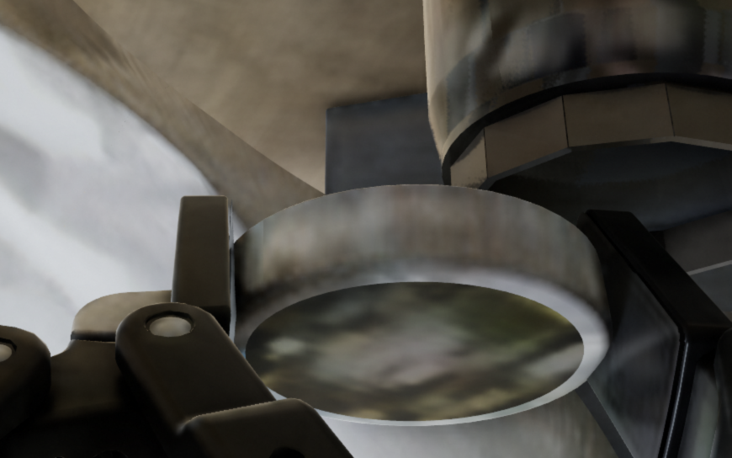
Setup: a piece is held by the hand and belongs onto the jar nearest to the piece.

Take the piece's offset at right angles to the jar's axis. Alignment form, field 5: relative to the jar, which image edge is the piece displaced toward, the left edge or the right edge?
Left edge
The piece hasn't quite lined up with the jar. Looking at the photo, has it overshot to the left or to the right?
It has overshot to the left.
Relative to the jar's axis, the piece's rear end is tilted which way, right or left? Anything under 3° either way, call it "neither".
neither
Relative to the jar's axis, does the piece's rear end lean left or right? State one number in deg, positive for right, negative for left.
+2
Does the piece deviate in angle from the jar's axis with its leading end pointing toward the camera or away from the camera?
away
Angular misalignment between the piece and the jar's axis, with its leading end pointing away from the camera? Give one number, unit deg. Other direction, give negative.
+5
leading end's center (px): [404, 282]
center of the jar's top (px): [626, 220]
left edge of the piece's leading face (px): [222, 296]
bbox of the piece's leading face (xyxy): [220, 179, 599, 360]
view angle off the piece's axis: 62°
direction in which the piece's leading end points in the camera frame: [0.06, -0.81, 0.58]
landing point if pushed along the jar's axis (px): [402, 224]
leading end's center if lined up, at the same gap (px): [634, 280]
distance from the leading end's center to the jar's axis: 31.7 mm
